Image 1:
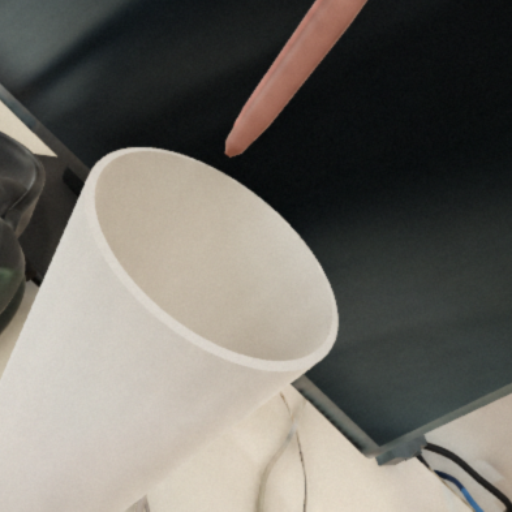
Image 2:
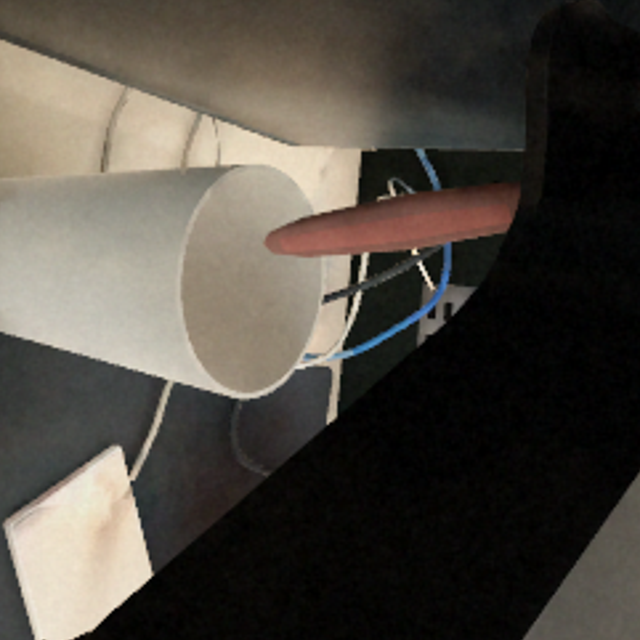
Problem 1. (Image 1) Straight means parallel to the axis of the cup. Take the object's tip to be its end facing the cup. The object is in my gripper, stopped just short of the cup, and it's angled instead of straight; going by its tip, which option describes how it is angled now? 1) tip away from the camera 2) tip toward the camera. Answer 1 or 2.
2

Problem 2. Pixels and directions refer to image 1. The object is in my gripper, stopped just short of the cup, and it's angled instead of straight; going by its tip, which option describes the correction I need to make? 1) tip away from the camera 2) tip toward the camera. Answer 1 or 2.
1

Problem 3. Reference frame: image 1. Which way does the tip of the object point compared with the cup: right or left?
Left

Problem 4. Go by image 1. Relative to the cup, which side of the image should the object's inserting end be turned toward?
Right

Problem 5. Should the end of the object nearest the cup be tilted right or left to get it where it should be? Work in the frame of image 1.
right

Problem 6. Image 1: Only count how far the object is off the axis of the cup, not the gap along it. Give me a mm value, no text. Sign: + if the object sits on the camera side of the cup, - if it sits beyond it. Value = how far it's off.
-15

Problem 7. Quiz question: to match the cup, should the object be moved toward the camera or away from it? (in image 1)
Toward it

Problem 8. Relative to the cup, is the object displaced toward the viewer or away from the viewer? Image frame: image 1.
Away from the viewer

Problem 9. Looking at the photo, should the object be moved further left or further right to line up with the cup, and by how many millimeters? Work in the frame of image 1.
Further right, 12 mm

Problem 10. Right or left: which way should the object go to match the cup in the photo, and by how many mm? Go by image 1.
Right, 12 mm

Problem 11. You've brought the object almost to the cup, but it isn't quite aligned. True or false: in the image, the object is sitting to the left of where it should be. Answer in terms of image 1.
True
